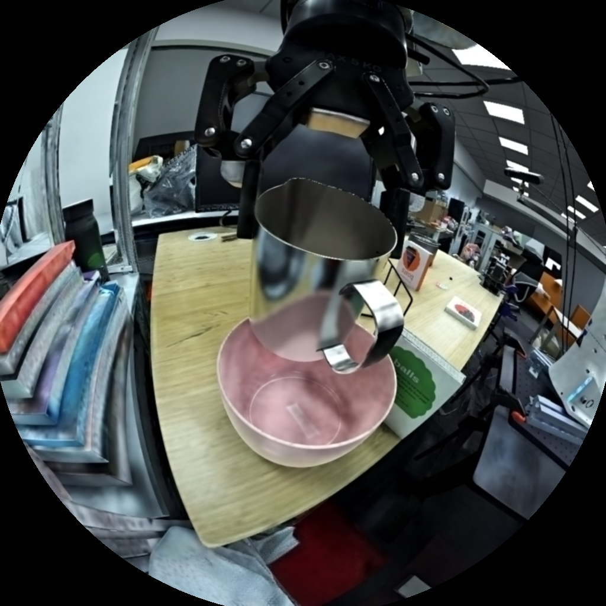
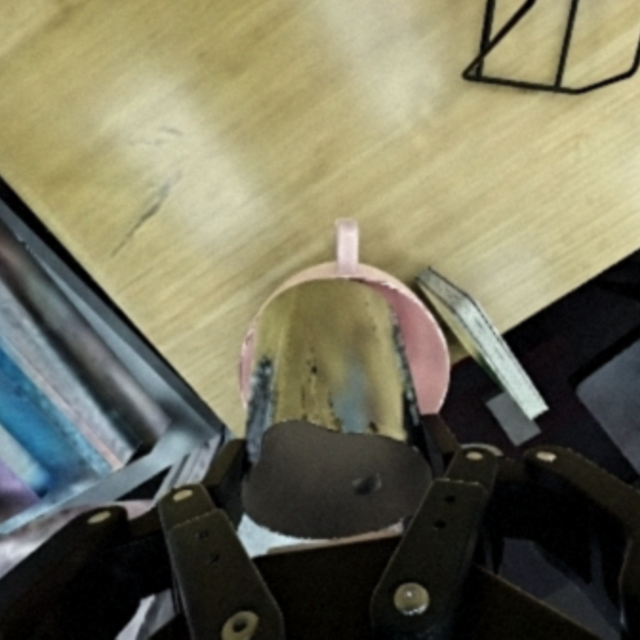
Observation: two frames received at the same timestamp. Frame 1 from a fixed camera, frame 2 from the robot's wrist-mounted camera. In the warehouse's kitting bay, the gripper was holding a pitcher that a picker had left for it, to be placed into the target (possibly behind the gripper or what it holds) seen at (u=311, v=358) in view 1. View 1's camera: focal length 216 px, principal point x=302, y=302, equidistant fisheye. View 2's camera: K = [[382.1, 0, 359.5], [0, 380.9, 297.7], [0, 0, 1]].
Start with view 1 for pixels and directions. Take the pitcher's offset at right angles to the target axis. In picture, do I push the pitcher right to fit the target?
Yes
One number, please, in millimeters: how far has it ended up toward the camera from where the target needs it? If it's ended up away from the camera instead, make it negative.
-29.5 mm
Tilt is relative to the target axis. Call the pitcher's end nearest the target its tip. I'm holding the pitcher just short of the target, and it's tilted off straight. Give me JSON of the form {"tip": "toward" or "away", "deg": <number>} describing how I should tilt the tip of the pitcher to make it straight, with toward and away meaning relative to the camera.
{"tip": "toward", "deg": 18}
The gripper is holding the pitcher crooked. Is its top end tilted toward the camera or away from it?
toward
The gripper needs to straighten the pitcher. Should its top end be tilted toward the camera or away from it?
away
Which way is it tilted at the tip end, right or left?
left
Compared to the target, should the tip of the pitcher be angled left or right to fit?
Right.
